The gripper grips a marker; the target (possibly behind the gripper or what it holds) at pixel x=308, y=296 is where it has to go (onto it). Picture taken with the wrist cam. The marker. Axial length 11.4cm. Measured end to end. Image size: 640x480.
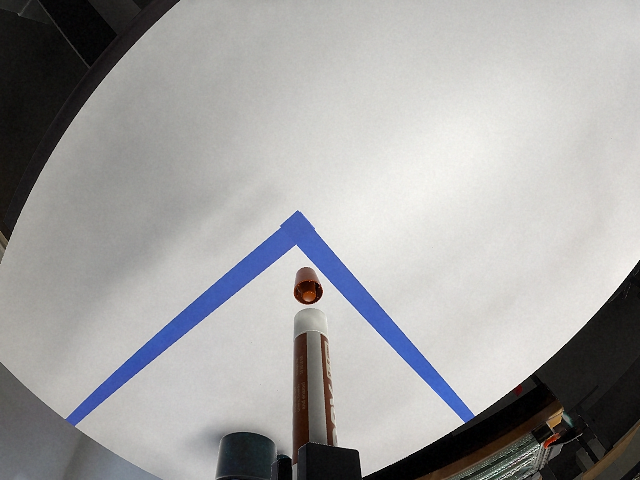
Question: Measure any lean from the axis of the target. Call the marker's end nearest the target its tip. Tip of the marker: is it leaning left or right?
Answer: Right.
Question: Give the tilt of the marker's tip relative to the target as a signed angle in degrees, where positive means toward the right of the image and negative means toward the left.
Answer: +4°
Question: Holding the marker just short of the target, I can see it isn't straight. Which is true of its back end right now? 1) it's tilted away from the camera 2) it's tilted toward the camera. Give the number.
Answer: 1
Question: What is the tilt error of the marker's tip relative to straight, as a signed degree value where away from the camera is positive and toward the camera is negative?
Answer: -8°
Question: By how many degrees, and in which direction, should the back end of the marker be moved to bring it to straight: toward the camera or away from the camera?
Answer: 8°, toward the camera
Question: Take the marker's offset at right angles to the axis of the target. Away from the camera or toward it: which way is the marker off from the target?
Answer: toward
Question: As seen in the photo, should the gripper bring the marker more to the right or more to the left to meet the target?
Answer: It should bring it more to the right.
